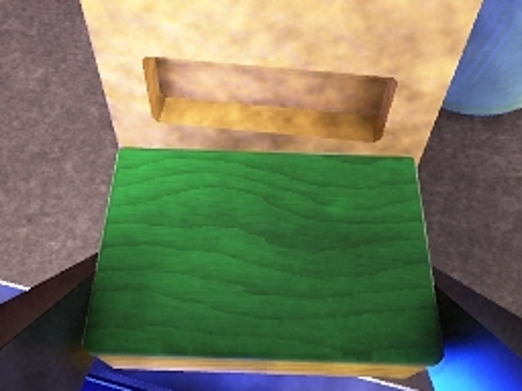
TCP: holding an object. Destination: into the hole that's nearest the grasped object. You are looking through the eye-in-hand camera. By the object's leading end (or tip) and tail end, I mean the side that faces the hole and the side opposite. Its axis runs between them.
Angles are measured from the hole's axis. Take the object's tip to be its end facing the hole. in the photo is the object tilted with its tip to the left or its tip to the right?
left
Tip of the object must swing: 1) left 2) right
2
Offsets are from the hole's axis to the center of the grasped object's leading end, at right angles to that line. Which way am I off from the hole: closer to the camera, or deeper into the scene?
Closer to the camera.
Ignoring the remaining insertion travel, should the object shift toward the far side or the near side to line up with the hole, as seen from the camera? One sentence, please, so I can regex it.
It should shift toward the far side.
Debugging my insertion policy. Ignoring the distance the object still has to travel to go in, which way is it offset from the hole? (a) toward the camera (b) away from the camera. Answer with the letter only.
a
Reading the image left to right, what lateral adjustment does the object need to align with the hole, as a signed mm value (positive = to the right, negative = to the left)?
-2 mm
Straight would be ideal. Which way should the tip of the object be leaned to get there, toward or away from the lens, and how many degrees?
Away from the lens, 10°
